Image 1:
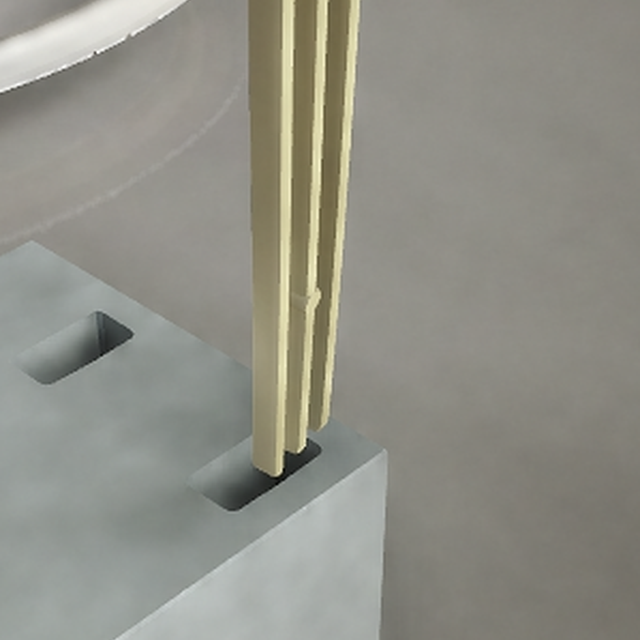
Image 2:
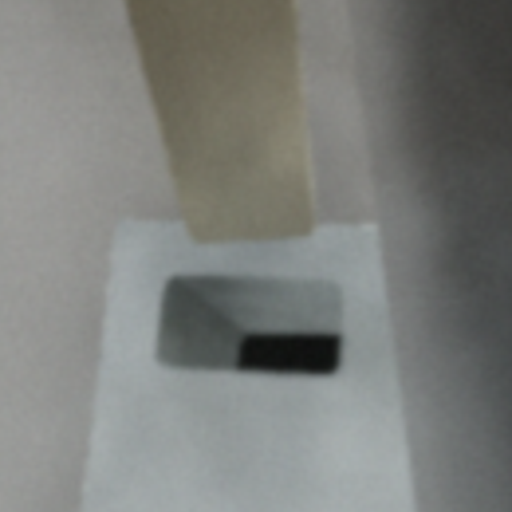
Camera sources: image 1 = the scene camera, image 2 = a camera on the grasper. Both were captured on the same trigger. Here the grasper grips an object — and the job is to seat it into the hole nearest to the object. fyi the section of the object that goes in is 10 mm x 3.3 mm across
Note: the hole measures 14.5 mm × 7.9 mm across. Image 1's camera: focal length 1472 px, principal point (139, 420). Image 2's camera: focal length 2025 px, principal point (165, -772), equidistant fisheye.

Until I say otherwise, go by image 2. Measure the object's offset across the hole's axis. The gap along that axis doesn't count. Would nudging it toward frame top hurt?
Yes

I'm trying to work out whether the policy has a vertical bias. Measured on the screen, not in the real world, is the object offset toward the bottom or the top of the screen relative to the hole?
Top

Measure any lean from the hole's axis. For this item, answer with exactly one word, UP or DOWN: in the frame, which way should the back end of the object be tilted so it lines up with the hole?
DOWN

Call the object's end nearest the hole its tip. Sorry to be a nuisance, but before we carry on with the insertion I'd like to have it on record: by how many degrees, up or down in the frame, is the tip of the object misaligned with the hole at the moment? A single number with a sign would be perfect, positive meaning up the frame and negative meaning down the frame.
-9°

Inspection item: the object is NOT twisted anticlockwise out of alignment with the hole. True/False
False

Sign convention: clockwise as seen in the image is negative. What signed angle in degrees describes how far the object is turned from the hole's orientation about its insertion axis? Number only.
8

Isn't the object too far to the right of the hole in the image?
Yes

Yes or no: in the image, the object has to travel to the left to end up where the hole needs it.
Yes

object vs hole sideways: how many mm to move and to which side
2.1 mm, left

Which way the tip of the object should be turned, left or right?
It should be turned to the right.
